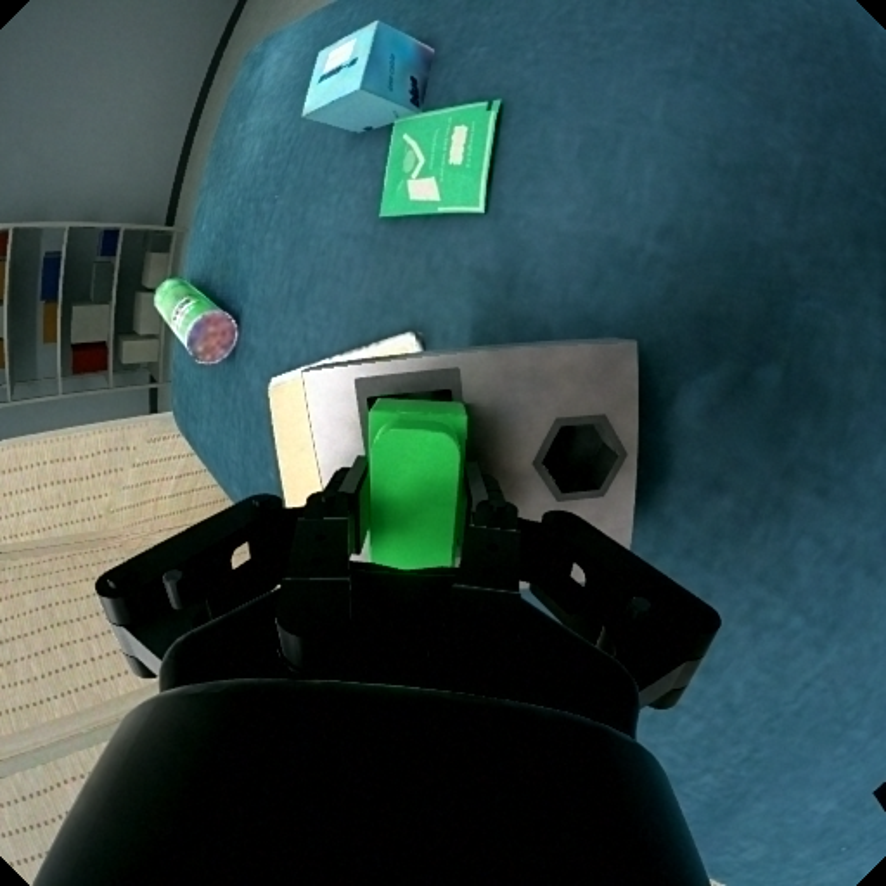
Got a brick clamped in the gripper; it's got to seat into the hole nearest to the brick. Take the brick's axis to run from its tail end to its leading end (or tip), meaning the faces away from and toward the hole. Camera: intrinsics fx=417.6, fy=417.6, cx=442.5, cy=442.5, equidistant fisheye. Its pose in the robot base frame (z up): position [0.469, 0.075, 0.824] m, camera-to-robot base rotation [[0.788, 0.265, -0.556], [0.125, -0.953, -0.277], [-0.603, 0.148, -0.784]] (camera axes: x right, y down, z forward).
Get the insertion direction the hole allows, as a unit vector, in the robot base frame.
[-0.57, 0.00, -0.82]

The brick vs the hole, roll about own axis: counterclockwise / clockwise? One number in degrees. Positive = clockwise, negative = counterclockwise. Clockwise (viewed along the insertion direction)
9

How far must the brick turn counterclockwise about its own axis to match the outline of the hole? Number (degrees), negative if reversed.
9

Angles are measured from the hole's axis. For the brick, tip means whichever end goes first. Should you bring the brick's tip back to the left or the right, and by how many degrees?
The right, 4°

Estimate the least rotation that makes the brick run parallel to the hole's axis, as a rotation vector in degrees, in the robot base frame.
[0, -4, 0]

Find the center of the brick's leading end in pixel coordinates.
(416,480)

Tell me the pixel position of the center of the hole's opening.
(418,473)

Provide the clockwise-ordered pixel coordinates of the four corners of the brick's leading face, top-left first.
(377,397), (463,402), (451,551), (375,547)

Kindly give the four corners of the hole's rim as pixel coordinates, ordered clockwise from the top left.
(366,397), (451,388), (465,541), (389,545)

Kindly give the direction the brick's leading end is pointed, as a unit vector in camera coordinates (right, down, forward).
[-0.03, -0.28, 0.96]

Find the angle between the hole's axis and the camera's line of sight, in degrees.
21°

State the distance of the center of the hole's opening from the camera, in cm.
16.7 cm

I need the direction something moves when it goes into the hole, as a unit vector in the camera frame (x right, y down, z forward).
[0.05, -0.27, 0.96]

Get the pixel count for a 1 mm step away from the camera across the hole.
2.3

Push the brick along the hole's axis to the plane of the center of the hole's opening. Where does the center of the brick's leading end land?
(417,477)

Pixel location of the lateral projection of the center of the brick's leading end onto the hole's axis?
(417,475)
